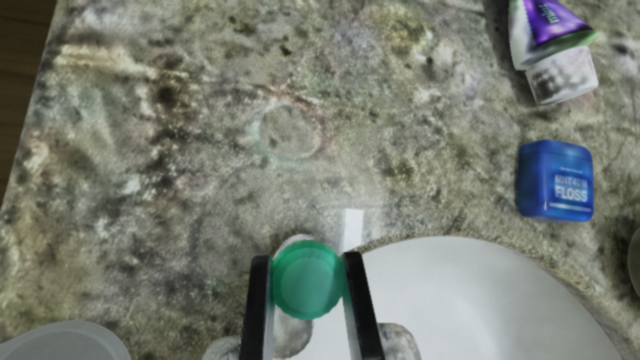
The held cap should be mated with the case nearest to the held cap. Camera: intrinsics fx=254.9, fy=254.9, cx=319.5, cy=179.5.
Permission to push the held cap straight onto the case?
No. Tilt the held cap's rear end 7° toward the top of the picture, pivoting on its leading end. Then push it straight on.
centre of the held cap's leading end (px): (307, 275)
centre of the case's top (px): (303, 263)
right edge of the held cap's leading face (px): (343, 275)
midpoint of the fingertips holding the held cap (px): (307, 264)
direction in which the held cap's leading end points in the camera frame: [-0.10, 0.02, 0.99]

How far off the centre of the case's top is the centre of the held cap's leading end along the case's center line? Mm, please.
Unclear when looking along the axis: roughly 15 to 30 mm. A look from the side would help.
